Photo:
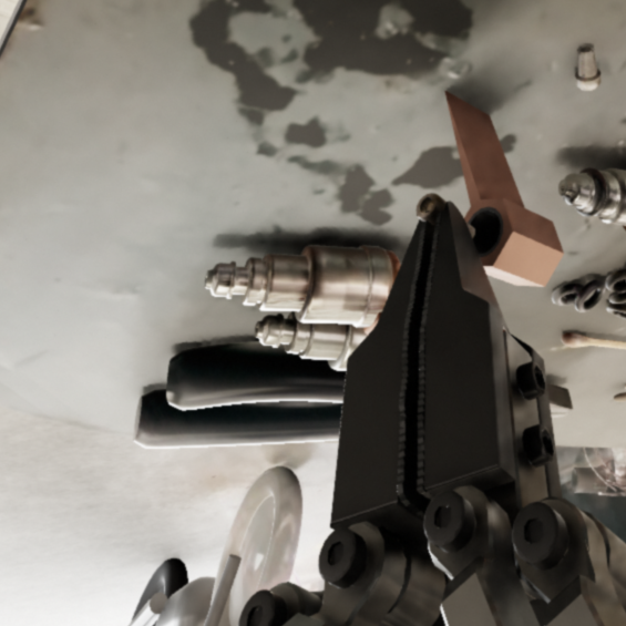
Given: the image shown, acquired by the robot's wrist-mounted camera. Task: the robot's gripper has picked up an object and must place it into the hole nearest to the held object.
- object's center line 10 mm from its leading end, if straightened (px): (439, 222)
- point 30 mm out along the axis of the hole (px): (384, 190)
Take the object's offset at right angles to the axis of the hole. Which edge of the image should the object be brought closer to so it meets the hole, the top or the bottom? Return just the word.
top
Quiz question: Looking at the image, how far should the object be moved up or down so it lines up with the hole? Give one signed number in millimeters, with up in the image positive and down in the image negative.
+1.7 mm
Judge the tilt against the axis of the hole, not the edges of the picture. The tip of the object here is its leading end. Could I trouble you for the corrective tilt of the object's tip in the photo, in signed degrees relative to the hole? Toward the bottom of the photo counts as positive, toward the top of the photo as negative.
-8.8°
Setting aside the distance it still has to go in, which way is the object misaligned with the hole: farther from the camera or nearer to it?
Farther
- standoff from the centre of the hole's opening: 2.5 mm
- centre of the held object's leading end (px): (470, 235)
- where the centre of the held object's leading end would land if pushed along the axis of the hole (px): (477, 238)
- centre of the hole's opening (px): (483, 231)
